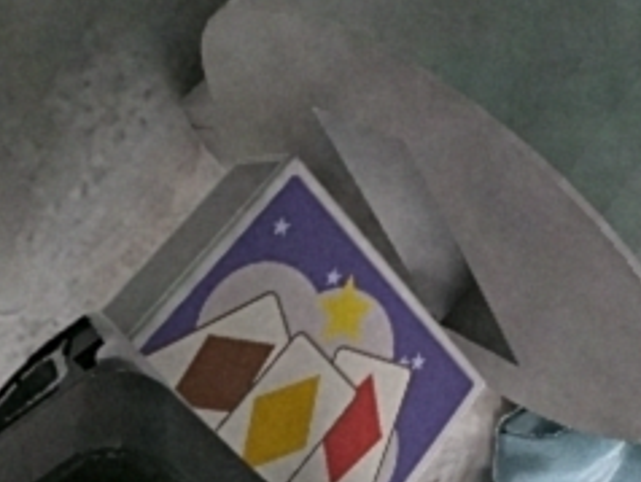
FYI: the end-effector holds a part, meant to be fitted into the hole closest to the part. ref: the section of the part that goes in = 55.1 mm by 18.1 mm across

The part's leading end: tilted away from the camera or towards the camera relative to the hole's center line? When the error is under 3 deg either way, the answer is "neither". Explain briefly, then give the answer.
If it were straight, the part would be seen about 75° from end-on
It's seen about 69° from end-on
Its back end leans 75 - 69 = 6° towards the camera, so its leading end points away from the camera
Final answer: Away
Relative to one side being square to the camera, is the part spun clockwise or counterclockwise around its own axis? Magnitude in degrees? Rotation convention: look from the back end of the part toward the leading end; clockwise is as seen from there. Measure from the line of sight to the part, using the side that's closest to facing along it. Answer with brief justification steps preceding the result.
Across its leading end, its midline runs from (267, 152) to (456, 373)
Square to the camera, that would run from (240, 170) to (497, 371)
So it's rolled about 29° clockwise
Final answer: Clockwise, 29 deg
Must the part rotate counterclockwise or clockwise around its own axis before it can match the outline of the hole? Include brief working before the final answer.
Across its leading end, its midline runs from (267, 152) to (456, 373)
Matched to the hole, that would run from (303, 156) to (420, 362)
So it's rolled about 19° counterclockwise
Final answer: Clockwise
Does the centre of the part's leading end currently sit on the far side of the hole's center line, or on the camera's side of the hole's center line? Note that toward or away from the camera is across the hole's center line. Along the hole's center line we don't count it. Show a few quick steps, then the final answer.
Leading end at (368, 271), hole at (425, 248)
Gap along the axis ≈ 4.9 mm
Pushed straight in, it lands at (387, 250)
Its miss has a component of 26.5 px away from the camera
Scale that way ≈ 1.88 px/mm
Offset = 26.5 / 1.88 = 14.1 mm
Final answer: Far side
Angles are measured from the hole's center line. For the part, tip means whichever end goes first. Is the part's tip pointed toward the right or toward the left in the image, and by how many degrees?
Toward the left, 4°
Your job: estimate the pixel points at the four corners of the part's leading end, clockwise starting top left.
(240, 154), (296, 149), (490, 380), (425, 367)
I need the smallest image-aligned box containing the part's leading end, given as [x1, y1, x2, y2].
[240, 149, 490, 380]
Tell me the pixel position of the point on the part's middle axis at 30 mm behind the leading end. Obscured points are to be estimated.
(255, 410)
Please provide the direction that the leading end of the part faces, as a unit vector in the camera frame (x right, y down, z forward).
[0.64, -0.65, 0.41]
